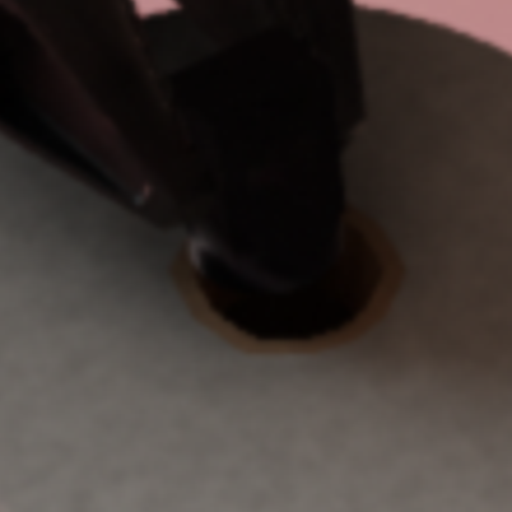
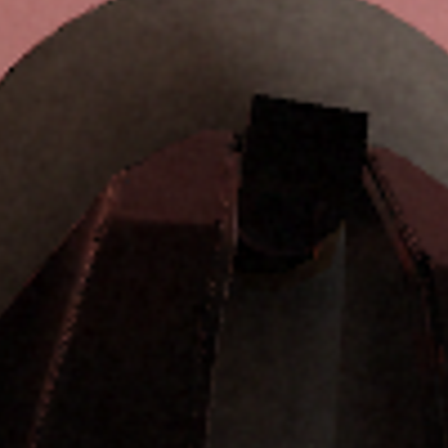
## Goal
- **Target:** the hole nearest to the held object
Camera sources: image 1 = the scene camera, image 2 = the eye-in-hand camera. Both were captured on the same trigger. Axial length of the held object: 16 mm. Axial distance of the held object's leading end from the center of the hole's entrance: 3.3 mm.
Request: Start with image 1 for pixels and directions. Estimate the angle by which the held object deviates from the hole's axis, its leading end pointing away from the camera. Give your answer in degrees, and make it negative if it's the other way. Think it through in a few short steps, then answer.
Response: Leading end at (267, 248)
10 mm back along its center line: (254, 142)
If it were straight, that would be at (266, 152)
The difference has a component of 10.9 px further from the camera
At about 9.86 px/mm, that's 10.9 / 9.86 = 1.1 mm
Its upper end leans asin(1.1 / 10) = 6° that way, so its leading end points nearer to the camera
So: -6
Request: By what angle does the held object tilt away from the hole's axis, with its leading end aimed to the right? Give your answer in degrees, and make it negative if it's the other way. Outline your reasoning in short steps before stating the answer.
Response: Leading end at (267, 248)
10 mm back along its center line: (254, 142)
If it were straight, that would be at (266, 152)
The difference has a component of 12.7 px to the left
At about 13.95 px/mm, that's 12.7 / 13.95 = 0.9 mm
Its upper end leans asin(0.9 / 10) = 5° that way, so its leading end points to the right
So: +5
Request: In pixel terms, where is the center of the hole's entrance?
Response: (288, 270)
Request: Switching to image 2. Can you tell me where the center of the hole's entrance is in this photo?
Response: (261, 208)
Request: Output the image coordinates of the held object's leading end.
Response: (282, 199)
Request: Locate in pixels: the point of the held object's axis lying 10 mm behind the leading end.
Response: (296, 165)
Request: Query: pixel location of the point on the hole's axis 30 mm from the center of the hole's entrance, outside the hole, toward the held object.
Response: (308, 38)
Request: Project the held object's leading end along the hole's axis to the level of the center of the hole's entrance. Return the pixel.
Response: (278, 213)
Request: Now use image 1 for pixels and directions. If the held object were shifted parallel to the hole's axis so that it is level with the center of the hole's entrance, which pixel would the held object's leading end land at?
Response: (268, 278)
